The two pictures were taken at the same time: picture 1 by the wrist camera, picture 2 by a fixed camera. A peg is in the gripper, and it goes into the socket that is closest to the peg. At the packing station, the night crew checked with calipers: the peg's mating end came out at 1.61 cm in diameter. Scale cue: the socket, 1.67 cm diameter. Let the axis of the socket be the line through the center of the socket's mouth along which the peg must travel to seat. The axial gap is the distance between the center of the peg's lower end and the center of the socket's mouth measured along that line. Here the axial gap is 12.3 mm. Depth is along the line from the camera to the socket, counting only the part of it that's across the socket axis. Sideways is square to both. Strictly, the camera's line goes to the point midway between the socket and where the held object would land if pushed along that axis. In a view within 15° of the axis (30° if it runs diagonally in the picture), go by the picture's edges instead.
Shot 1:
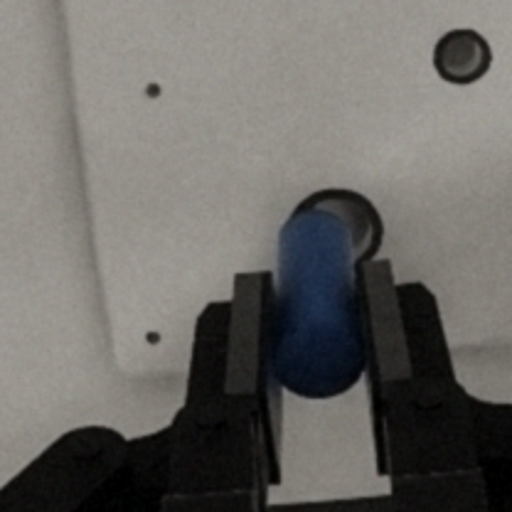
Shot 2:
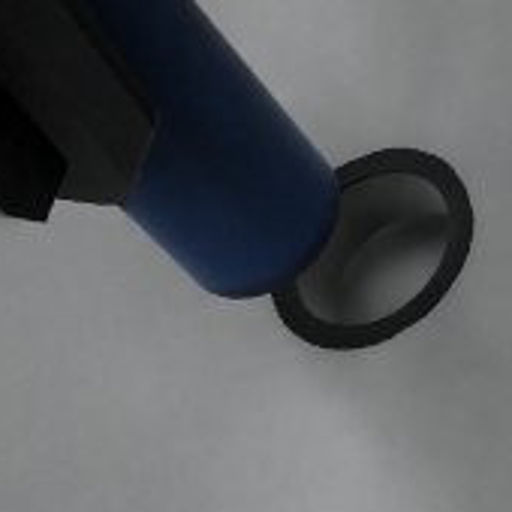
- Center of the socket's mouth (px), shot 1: (335, 233)
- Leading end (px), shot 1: (314, 242)
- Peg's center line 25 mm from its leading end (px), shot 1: (317, 295)
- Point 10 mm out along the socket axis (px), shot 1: (336, 249)
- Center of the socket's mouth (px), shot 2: (370, 246)
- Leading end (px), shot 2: (262, 222)
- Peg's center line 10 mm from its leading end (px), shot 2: (209, 164)
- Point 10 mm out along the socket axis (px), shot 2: (318, 192)
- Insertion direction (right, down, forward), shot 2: [0.42, 0.44, 0.79]
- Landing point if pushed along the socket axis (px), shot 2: (328, 287)
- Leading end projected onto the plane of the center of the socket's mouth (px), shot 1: (314, 222)
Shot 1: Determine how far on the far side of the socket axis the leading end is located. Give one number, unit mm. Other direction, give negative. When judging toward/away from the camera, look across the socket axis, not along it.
-3
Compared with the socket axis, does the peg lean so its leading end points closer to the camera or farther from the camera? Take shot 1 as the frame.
Closer
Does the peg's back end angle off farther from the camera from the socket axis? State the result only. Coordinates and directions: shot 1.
Yes
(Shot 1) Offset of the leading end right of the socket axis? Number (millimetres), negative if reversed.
-5
